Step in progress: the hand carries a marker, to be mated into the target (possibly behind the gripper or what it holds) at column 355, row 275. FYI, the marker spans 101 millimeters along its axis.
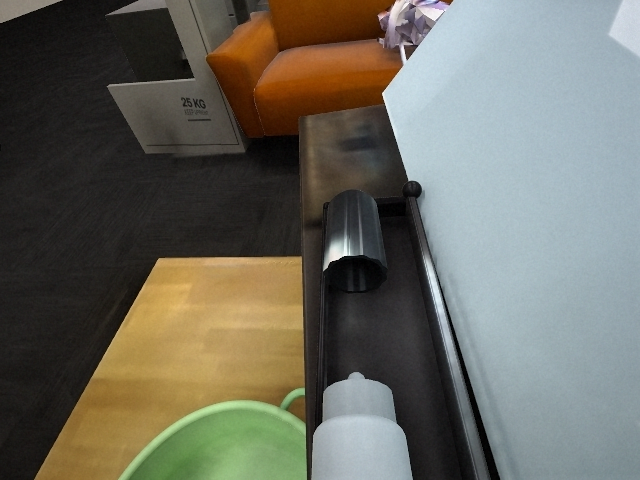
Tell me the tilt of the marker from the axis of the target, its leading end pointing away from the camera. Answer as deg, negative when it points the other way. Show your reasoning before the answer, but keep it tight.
Leading end at (356, 373)
10 mm back along its center line: (359, 421)
If it were straight, that would be at (358, 423)
The difference has a component of 1.8 px closer to the camera
At about 1.42 px/mm, that's 1.8 / 1.42 = 1.3 mm
Its rear end leans asin(1.3 / 10) = 7° that way, so its leading end points farther from the camera
Answer: 7
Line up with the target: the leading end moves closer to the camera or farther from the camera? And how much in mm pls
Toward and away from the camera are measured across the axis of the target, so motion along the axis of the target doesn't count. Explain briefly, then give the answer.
Leading end at (356, 373), target at (355, 275)
Gap along the axis ≈ 29.0 mm
Pushed straight in, it lands at (352, 269)
Its miss has a component of 6.4 px closer to the camera
Scale that way ≈ 2.16 px/mm
Offset = 6.4 / 2.16 = 3.0 mm
Answer: farther, 3.0 mm
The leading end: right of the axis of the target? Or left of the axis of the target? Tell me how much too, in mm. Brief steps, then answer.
Leading end at (356, 373), target at (355, 275)
Gap along the axis ≈ 29.0 mm
Pushed straight in, it lands at (352, 269)
Its miss has a component of 2.9 px left
Scale that way ≈ 3.54 px/mm
Offset = 2.9 / 3.54 = 0.8 mm
Answer: left, 0.8 mm
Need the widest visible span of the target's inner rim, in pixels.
54 px
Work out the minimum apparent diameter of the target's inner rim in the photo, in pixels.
33 px
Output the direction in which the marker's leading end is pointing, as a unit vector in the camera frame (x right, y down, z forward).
[0.03, -0.63, 0.77]
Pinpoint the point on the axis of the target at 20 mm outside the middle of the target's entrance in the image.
(358, 341)
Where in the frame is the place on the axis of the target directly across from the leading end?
(360, 378)
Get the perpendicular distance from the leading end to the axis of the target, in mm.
3.1 mm
